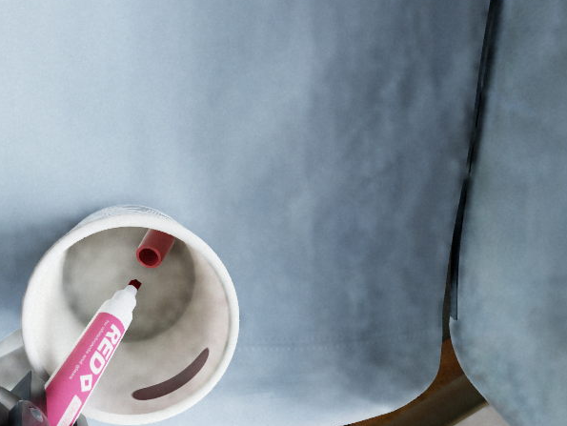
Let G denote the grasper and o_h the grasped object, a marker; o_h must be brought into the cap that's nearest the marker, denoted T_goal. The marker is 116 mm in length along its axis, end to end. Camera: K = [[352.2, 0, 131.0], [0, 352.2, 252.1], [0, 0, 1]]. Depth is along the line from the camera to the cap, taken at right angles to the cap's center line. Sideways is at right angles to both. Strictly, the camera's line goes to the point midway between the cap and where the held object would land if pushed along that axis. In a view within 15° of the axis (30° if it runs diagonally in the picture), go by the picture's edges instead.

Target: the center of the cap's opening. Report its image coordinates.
(148, 257)
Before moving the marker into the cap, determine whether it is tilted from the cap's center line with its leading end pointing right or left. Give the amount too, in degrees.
right, 1°
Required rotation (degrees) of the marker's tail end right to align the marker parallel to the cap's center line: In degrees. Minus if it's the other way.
1
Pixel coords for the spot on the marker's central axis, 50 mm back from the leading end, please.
(93, 351)
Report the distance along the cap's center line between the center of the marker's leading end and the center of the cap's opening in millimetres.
25.5 mm
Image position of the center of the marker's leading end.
(137, 281)
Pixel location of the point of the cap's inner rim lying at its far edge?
(144, 264)
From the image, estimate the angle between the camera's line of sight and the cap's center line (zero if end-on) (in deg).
39°
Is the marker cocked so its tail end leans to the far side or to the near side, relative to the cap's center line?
far side
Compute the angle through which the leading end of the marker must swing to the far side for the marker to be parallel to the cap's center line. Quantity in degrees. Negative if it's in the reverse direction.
2
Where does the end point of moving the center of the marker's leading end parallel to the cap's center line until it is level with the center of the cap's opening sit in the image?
(152, 256)
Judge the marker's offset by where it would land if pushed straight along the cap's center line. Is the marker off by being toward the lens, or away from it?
Toward the lens, 2.2 mm.
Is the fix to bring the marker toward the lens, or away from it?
Away from the lens, 2.2 mm.
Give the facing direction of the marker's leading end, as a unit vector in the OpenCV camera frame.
[0.39, -0.54, 0.75]
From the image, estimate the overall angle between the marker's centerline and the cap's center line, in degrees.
2°
